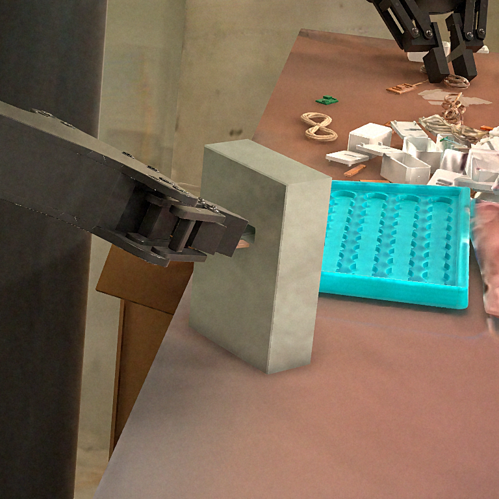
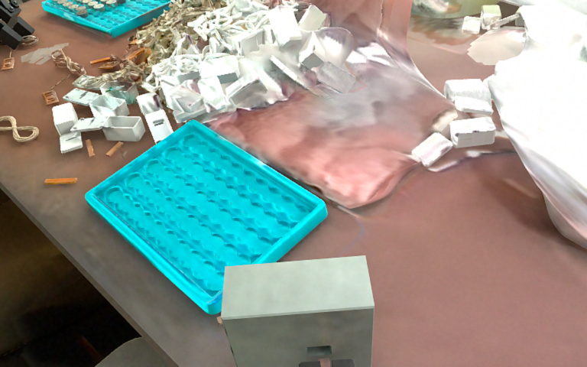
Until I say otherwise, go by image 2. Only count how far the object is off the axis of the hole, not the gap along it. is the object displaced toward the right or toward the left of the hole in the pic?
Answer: toward the right

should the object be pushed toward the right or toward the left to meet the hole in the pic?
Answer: toward the left

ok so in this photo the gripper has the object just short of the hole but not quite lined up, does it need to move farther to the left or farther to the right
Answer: farther to the left

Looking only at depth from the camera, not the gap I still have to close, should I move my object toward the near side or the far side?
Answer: Toward the near side.
